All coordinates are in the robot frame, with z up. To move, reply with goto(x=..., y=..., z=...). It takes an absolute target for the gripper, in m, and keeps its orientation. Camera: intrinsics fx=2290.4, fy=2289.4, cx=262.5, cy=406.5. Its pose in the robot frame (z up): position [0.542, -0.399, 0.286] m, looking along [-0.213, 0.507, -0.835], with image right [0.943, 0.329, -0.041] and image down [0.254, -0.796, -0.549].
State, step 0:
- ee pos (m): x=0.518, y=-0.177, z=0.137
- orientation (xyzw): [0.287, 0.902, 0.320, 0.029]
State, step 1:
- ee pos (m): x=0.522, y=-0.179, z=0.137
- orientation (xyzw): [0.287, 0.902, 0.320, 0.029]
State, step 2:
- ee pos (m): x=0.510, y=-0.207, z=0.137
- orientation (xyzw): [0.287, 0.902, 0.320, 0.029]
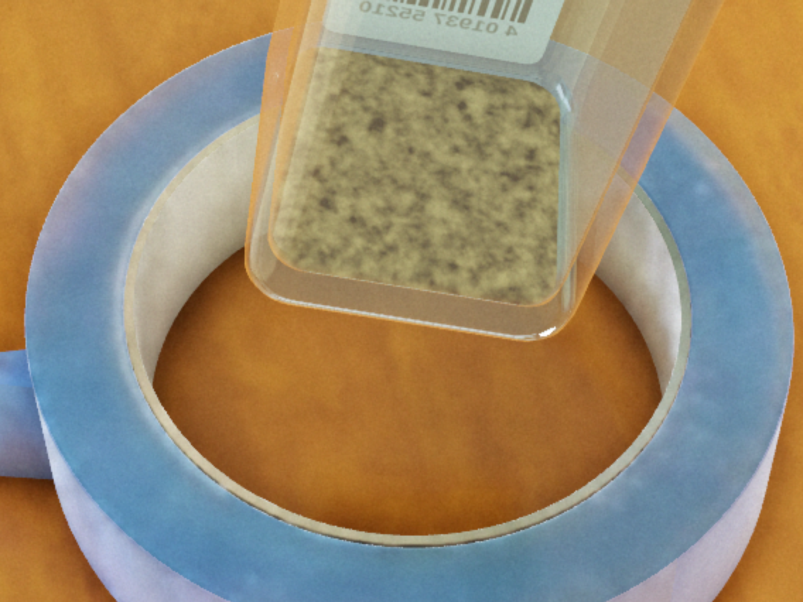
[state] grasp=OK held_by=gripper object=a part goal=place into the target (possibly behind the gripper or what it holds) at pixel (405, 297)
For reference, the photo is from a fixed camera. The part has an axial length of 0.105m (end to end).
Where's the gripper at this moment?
x=0.510, y=-0.207, z=0.137
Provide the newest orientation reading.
[0.287, 0.902, 0.320, 0.029]
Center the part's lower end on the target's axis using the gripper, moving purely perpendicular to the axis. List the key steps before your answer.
Now at x=0.510, y=-0.207, z=0.137
Move by x=0.000, y=-0.001, z=0.000
x: 0.510 + 0.000 = 0.510
y: -0.207 - 0.001 = -0.208
z: 0.137 + 0.000 = 0.137
Answer: goto(x=0.510, y=-0.208, z=0.137)
